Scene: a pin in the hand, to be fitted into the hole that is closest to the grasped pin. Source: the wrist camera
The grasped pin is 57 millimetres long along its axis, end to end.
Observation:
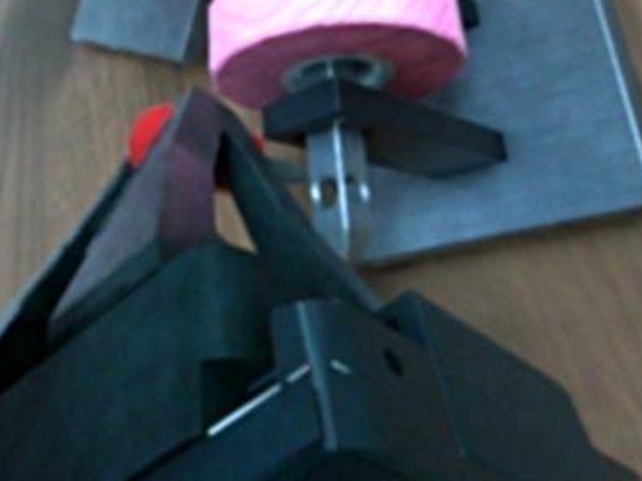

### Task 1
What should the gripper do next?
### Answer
Tilt the pin's rear end 10° farther from the camera, pivoting on its leading end. Shift the pin 2.7 mm down in the image and 6.0 mm closer to the camera. Then slide it straight in.
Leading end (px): (305, 176)
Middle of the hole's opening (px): (325, 191)
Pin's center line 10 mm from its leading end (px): (283, 171)
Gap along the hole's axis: 2.3 mm
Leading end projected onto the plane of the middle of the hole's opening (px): (311, 177)
